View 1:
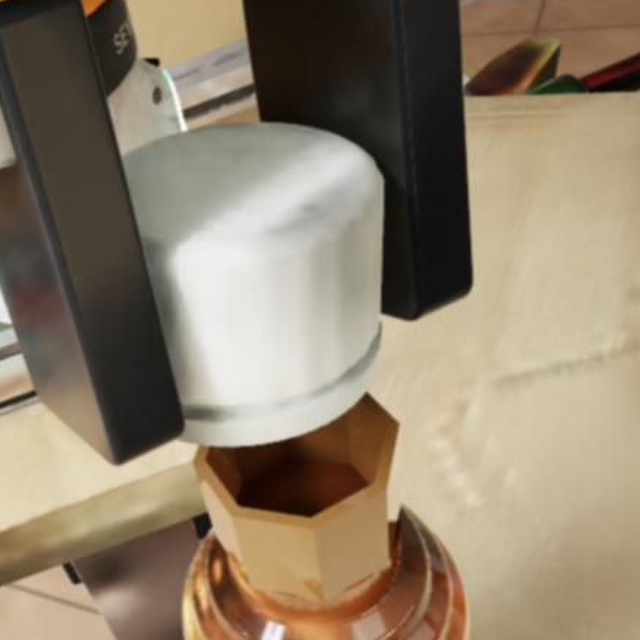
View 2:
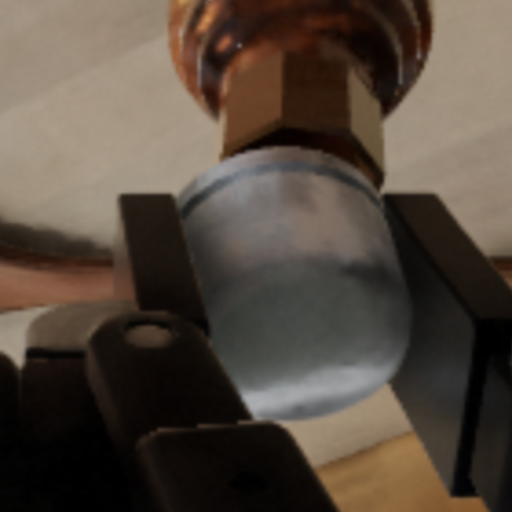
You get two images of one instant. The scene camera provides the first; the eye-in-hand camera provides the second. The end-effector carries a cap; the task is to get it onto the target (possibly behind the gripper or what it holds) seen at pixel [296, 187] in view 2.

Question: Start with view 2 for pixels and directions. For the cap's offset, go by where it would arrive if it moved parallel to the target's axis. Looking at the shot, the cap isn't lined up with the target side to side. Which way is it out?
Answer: Left
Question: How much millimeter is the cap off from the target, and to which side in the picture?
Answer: 3 mm to the left
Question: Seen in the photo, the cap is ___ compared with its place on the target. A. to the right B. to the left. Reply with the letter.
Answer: B
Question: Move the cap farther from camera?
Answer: Yes
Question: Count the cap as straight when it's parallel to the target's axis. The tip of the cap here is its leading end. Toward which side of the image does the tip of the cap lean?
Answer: Left
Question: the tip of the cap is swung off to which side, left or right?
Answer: left
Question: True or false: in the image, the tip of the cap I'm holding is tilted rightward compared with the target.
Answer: False
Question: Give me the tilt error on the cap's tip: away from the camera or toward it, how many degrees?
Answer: Away from the camera, 2.3°
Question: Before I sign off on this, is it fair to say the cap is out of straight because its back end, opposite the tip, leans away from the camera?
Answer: No
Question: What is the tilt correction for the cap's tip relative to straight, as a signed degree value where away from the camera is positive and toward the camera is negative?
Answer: -2.3°
